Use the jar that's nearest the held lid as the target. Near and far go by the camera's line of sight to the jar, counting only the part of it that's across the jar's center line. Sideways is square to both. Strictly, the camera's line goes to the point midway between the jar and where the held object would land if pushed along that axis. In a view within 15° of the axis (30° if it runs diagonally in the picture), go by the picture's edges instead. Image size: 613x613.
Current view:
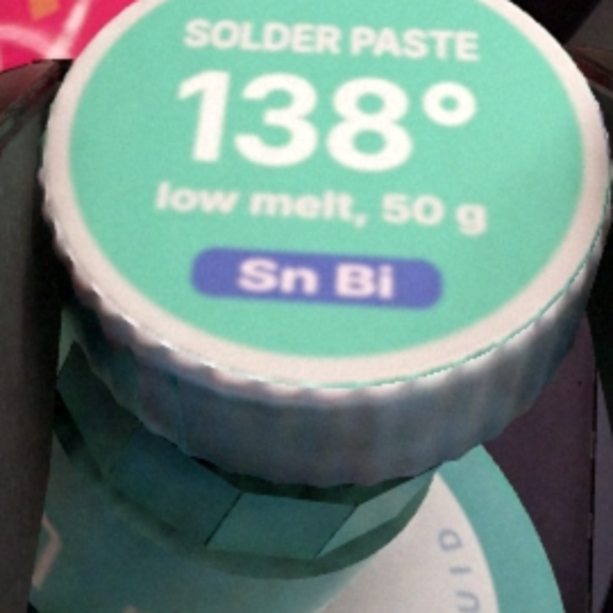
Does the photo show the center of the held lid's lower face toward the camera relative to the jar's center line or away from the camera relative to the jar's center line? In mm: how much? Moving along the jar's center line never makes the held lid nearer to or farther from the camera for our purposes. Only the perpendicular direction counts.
0 mm
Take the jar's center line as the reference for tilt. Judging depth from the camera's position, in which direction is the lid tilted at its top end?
Toward the camera's position
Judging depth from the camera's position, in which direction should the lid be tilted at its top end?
Away from the camera's position
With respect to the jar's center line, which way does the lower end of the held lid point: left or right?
Right
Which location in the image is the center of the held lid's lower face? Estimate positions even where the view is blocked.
[321, 240]
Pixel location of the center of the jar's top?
[285, 306]
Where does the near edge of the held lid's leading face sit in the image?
[203, 465]
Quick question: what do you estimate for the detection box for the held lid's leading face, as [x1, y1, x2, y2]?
[60, 51, 586, 489]
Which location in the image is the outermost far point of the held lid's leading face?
[414, 65]
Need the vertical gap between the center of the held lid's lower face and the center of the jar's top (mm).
8
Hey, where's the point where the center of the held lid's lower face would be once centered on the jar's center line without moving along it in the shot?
[327, 240]
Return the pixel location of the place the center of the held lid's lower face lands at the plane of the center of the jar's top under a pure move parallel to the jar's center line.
[280, 306]
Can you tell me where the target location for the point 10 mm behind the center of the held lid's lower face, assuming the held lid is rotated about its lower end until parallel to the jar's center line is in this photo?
[376, 152]
